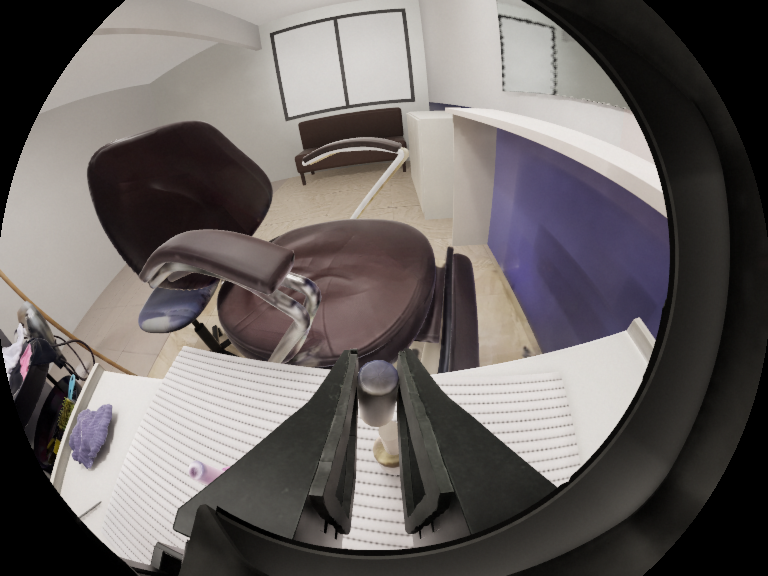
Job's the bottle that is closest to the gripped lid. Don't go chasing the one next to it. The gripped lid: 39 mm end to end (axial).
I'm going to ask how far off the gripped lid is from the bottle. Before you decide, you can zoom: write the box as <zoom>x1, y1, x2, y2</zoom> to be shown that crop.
<zoom>300, 340, 430, 470</zoom>
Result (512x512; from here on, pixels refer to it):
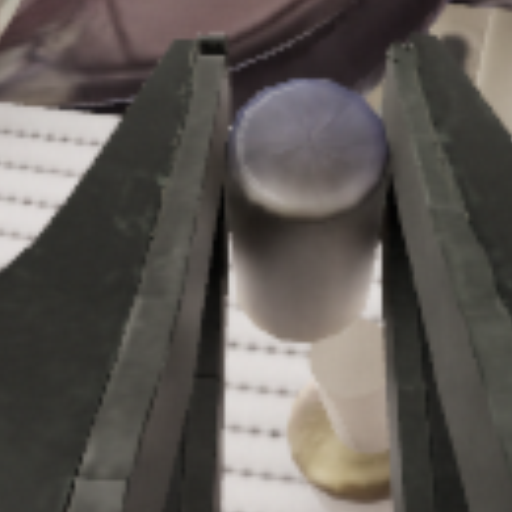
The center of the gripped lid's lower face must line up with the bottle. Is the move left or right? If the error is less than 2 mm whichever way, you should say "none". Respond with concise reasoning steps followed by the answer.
Leading end at (302, 283), bottle at (352, 356)
Gap along the axis ≈ 25.1 mm
Pushed straight on, it lands at (326, 352)
Its miss has a component of 23.2 px left
Scale that way ≈ 7.44 px/mm
Offset = 23.2 / 7.44 = 3.1 mm
=> right
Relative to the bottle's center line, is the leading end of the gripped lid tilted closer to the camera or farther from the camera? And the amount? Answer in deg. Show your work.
Leading end at (302, 283)
30 mm back along its center line: (306, 183)
If it were straight, that would be at (261, 157)
The difference has a component of 34.7 px closer to the camera
At about 9.37 px/mm, that's 34.7 / 9.37 = 3.7 mm
Its upper end leans asin(3.7 / 30) = 7° that way, so its leading end points farther from the camera
=> farther, 7°
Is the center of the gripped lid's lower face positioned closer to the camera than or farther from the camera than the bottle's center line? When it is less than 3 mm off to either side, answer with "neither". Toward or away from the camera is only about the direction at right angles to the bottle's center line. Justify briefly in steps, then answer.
Leading end at (302, 283), bottle at (352, 356)
Gap along the axis ≈ 25.1 mm
Pushed straight on, it lands at (326, 352)
Its miss has a component of 11.0 px farther from the camera
Scale that way ≈ 6.72 px/mm
Offset = 11.0 / 6.72 = 1.6 mm
=> neither
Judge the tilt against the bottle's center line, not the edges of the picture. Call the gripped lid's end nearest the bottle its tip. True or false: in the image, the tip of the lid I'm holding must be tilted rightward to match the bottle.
True
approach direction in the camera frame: [0.11, 0.76, 0.65]
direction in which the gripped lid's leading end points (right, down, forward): [-0.03, 0.70, 0.71]
